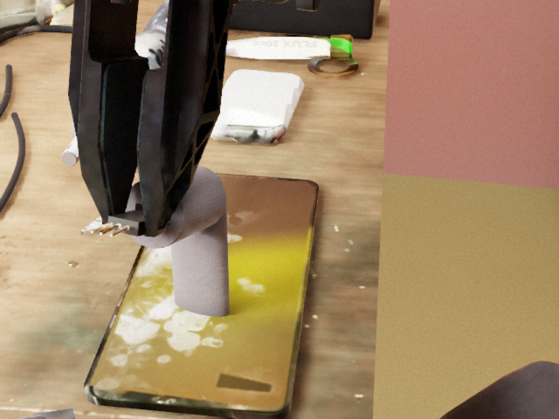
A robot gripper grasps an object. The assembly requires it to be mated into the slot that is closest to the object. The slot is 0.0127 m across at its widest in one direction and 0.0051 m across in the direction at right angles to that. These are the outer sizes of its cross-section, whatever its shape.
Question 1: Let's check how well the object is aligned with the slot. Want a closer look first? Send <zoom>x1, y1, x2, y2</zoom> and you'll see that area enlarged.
<zoom>50, 180, 180, 310</zoom>
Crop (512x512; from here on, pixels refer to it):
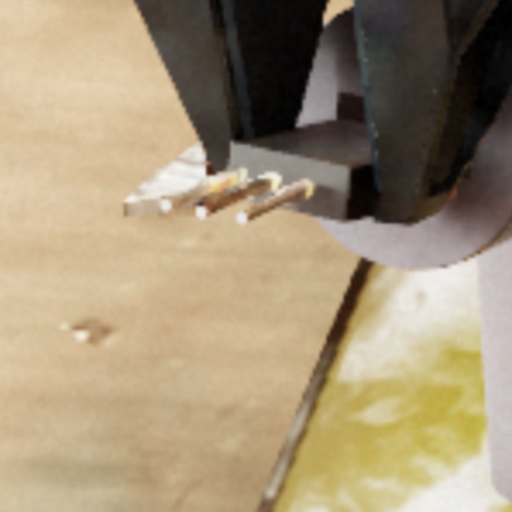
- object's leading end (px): (397, 157)
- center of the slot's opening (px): (404, 135)
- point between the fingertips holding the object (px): (329, 207)
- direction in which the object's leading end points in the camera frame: [0.34, -0.11, 0.93]
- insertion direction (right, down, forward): [0.32, -0.17, 0.93]
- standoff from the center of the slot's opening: 1 mm
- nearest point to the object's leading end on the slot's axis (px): (397, 138)
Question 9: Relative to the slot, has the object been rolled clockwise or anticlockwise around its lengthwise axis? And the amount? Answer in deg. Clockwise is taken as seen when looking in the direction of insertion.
anticlockwise, 0.5°
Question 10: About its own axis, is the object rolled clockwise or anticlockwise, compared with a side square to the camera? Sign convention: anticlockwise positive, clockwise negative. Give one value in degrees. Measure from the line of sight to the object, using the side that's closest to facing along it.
-23.9
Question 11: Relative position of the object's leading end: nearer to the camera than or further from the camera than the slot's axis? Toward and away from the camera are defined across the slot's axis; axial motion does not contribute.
further
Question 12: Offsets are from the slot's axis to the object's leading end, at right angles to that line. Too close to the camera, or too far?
Too far.
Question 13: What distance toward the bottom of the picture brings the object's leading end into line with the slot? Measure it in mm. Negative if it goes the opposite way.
-1
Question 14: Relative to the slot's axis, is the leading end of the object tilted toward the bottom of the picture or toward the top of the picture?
down
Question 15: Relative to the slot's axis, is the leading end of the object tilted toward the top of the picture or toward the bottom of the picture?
down
